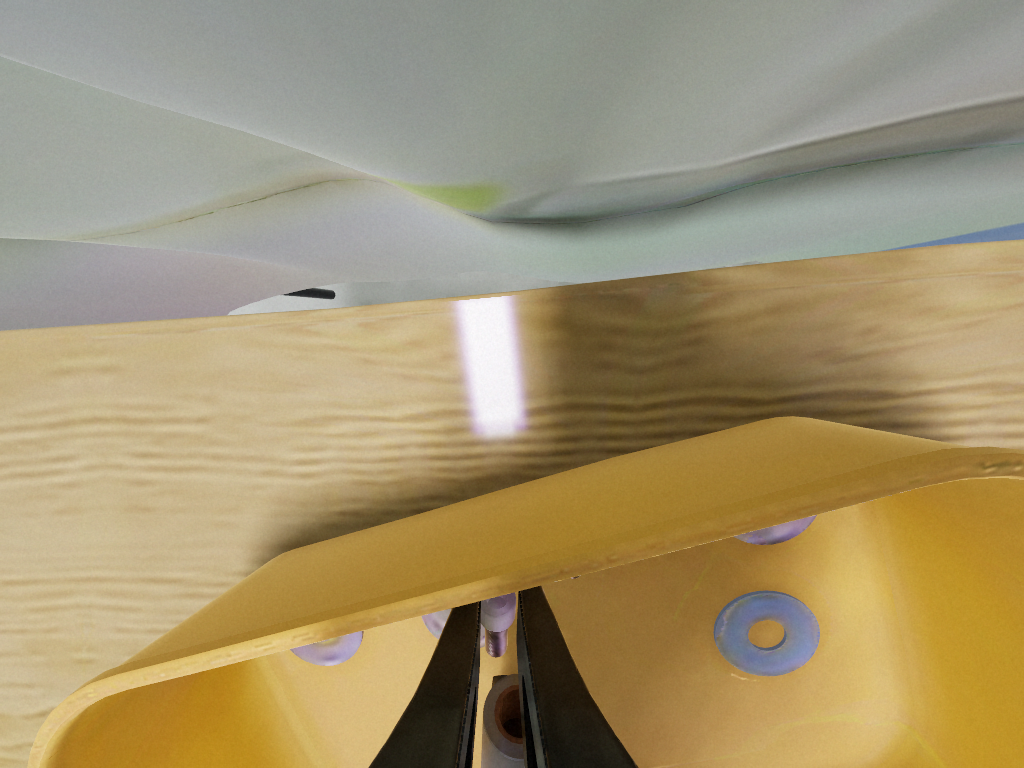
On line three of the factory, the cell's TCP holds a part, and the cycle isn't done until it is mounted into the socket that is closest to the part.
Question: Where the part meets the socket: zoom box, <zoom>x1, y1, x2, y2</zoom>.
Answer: <zoom>350, 498, 620, 768</zoom>
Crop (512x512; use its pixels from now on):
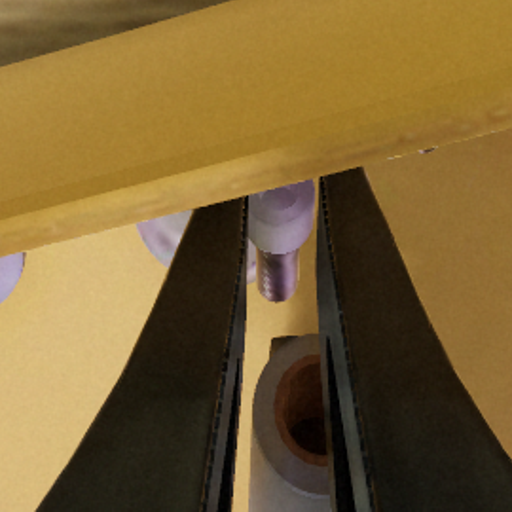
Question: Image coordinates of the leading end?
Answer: (277, 281)
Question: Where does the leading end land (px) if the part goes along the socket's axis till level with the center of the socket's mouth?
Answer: (274, 335)
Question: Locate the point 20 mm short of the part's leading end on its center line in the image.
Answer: (278, 201)
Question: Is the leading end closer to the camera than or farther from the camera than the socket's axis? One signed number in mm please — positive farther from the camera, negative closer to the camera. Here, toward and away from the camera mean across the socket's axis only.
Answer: 8.5
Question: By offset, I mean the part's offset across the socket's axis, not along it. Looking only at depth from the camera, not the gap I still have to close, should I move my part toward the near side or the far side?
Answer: Toward the near side.
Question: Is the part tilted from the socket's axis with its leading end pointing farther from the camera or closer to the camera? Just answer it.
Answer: Farther
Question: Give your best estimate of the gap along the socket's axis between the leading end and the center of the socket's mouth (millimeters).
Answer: 12.3 mm
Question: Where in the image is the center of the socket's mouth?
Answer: (321, 406)
